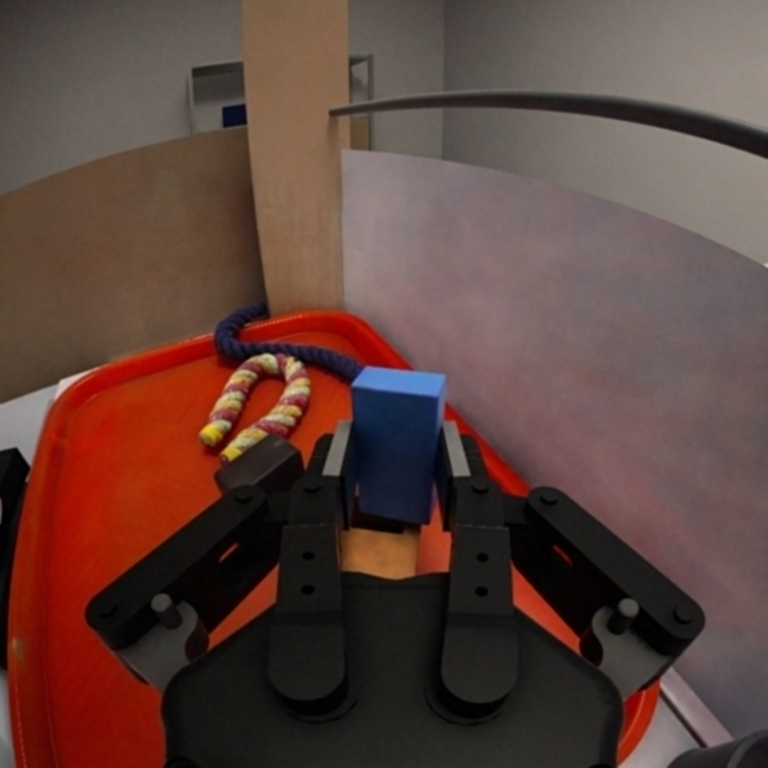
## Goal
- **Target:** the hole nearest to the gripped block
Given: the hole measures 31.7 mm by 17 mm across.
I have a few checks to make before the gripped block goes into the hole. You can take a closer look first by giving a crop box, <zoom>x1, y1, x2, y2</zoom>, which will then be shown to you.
<zoom>270, 290, 520, 540</zoom>
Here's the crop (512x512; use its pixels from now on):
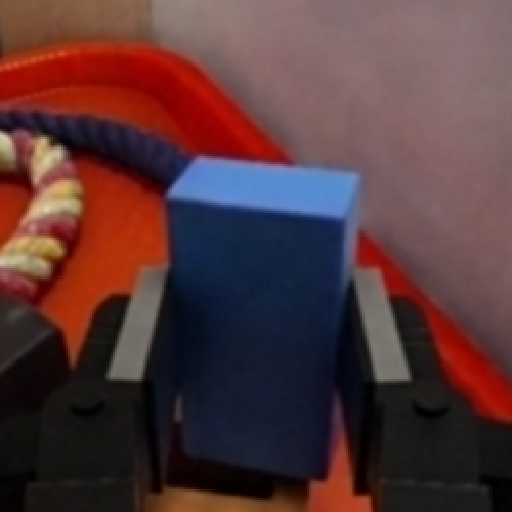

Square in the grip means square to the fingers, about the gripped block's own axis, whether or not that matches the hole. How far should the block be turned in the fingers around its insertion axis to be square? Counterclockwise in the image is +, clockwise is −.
15°

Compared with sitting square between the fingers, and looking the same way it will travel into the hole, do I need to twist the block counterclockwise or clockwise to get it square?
counterclockwise

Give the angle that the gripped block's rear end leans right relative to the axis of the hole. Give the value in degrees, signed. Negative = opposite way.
-1

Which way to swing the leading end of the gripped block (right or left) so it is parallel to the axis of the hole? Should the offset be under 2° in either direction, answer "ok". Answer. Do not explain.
ok

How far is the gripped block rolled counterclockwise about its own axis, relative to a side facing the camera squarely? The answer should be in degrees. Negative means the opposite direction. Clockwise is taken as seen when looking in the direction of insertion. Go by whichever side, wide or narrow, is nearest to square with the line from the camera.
-16

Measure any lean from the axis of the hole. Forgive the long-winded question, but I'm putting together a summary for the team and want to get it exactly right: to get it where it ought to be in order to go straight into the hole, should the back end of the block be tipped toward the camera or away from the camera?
Toward

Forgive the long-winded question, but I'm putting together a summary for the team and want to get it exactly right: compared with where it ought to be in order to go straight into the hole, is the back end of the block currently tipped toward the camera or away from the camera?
Away

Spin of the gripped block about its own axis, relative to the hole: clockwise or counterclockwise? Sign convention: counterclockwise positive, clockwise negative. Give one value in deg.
-8

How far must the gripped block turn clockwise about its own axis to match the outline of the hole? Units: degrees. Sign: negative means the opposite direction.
-8

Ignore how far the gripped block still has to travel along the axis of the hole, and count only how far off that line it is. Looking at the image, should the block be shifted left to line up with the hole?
Yes
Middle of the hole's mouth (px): (203, 457)
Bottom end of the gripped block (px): (264, 445)
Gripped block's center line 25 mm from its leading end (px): (263, 352)
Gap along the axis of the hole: 0.5 cm
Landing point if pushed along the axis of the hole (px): (263, 459)
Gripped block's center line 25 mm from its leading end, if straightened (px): (267, 365)
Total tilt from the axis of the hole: 8°
